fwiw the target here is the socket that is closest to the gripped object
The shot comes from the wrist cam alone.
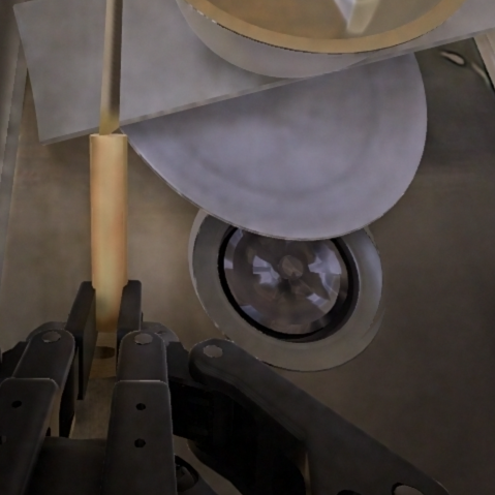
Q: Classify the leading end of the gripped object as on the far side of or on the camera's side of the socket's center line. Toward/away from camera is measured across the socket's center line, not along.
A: camera's side

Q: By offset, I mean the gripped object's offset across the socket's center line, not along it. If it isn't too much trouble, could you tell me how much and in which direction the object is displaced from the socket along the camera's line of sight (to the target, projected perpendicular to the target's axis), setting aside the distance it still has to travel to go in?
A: 2.9 mm toward the camera

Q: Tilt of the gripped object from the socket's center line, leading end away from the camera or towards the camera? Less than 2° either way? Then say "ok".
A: away

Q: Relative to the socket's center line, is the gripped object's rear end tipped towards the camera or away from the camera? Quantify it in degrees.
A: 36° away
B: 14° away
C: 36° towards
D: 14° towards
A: D

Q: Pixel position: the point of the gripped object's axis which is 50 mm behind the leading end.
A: [112, 193]

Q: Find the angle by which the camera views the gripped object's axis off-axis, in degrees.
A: 59°

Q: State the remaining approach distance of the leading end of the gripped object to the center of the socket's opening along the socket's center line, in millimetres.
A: 10.8 mm

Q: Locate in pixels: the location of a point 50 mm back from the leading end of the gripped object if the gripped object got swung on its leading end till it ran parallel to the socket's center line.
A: [111, 189]

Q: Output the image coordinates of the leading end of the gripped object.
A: [110, 324]

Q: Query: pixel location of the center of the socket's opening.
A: [96, 352]

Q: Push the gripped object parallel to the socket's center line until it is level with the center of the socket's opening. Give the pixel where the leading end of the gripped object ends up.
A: [110, 354]
